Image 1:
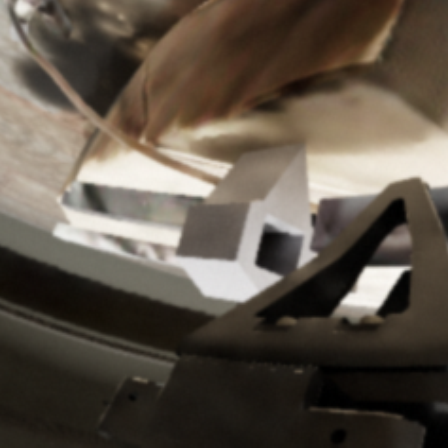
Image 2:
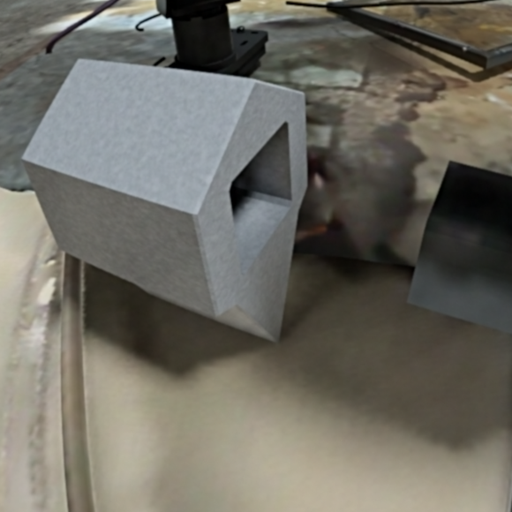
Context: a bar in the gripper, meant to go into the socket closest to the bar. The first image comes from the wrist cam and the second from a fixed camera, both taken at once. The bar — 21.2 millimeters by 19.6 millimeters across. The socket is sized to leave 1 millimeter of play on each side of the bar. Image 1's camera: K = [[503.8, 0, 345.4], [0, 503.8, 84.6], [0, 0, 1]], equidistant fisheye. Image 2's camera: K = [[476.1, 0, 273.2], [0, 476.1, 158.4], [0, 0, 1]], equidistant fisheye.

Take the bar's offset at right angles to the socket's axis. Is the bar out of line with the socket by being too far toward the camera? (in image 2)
No

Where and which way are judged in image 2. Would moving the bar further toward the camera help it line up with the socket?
Yes

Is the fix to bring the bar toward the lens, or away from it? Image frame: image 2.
Toward the lens, 6.9 mm.

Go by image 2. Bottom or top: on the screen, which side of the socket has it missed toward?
top

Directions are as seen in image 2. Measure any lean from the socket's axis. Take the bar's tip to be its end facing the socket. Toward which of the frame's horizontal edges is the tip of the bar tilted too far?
Toward the top edge

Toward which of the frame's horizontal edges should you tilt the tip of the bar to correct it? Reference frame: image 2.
Toward the bottom edge
